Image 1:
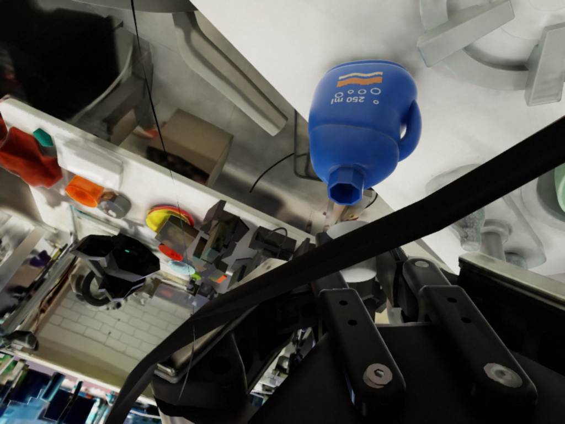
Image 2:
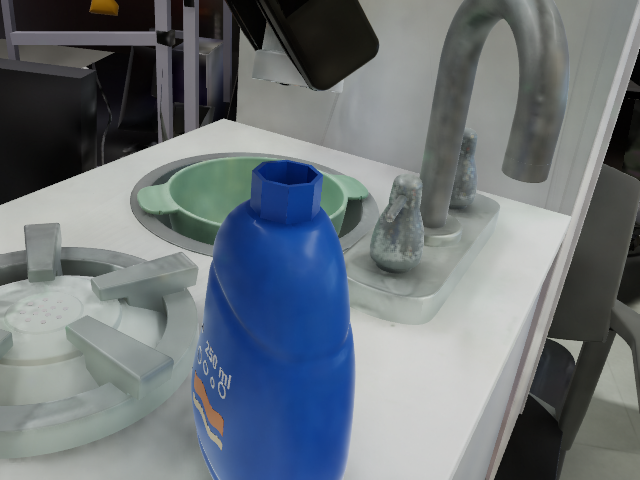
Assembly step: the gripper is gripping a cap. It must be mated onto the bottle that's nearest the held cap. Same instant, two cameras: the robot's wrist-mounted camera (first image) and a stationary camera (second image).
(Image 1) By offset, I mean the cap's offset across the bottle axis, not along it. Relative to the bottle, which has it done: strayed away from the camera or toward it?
away
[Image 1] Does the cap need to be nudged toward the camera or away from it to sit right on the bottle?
Toward it
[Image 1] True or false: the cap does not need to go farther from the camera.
True
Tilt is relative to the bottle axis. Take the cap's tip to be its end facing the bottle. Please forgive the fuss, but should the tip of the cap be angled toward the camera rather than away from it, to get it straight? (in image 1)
No
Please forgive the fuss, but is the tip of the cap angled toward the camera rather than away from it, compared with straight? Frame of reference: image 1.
Yes
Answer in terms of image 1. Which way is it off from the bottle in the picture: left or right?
Right
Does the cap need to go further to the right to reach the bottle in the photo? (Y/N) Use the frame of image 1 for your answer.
N
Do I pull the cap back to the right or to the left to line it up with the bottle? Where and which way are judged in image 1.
left
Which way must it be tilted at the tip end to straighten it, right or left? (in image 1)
right
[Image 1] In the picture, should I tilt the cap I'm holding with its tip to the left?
No
